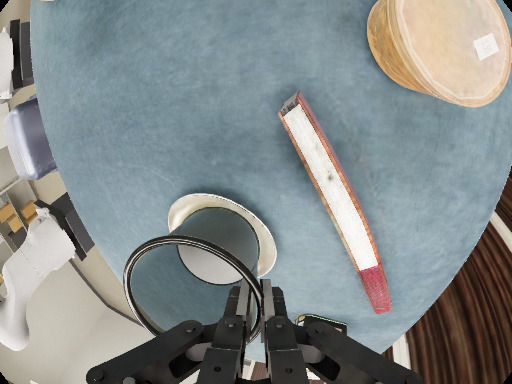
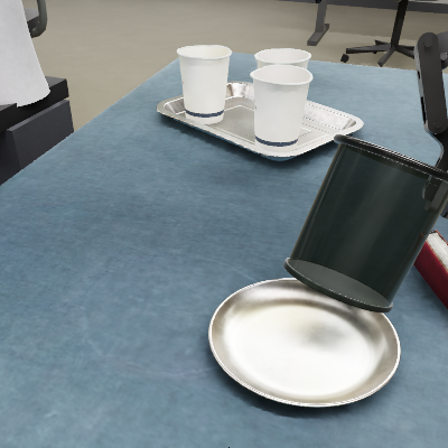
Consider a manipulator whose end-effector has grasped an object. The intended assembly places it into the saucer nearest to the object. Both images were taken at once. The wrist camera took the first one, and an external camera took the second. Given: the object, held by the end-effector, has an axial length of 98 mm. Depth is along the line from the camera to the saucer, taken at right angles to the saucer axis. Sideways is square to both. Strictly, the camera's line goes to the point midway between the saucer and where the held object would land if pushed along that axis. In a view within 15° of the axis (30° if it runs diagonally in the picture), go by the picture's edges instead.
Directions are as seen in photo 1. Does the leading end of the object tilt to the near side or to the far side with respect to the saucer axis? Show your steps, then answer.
If it were straight, the object would be seen about 53° from end-on
It's seen about 26° from end-on
Its back end leans 53 - 26 = 27° to the near side, so its leading end points to the far side
Final answer: far side
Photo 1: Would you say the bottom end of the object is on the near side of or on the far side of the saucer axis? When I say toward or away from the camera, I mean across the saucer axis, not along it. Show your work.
Photo 1: leading end at (217, 247), saucer at (217, 244)
Photo 2: leading end at (336, 286), saucer at (302, 333)
Let g be the gap along the axis, d the offset away from photo 1's camera, and s the offset to the right in photo 1
s ≈ 1.2 mm
In photo 1 it looks 3.2 mm out along the axis: 0.79 g + 0.62 d = 3.2
In photo 2 it looks 38.1 mm out along the axis: 0.76 g - 0.54 d - 0.36 s = 38.1
Solving: g = 28.5 mm, d = -31.2 mm
Final answer: near side
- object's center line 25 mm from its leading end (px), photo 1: (211, 258)
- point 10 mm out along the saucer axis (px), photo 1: (214, 250)
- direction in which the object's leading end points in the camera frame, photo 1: [0.04, -0.13, 0.99]
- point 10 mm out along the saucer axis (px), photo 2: (304, 323)
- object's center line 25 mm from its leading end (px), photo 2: (350, 255)
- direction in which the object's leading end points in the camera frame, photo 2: [-0.35, 0.88, 0.33]
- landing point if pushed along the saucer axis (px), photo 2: (330, 316)
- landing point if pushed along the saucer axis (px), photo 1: (227, 229)
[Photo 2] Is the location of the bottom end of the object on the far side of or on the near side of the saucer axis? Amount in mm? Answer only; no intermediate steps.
25.7 mm to the far side
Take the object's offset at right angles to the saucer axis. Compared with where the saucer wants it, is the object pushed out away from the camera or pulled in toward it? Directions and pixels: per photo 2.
Pushed out
